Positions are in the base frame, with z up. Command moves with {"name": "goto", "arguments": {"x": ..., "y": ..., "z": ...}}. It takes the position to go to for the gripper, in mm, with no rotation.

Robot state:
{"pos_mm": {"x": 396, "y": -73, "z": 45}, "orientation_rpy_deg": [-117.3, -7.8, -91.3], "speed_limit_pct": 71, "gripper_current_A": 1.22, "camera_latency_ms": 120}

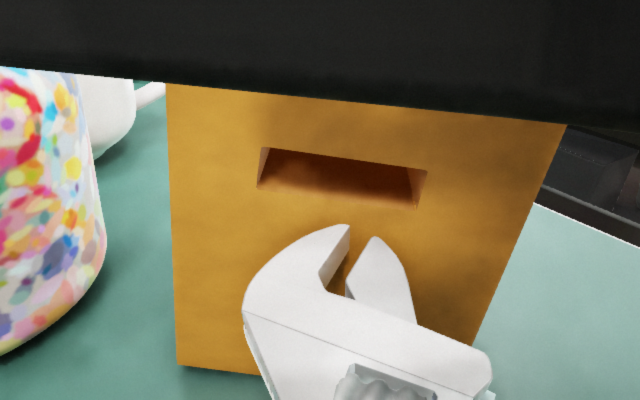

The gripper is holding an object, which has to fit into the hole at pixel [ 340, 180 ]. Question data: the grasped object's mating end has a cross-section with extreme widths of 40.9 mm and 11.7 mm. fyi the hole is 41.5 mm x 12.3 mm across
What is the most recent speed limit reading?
71%
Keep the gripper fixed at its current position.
{"name": "goto", "arguments": {"x": 396, "y": -73, "z": 45}}
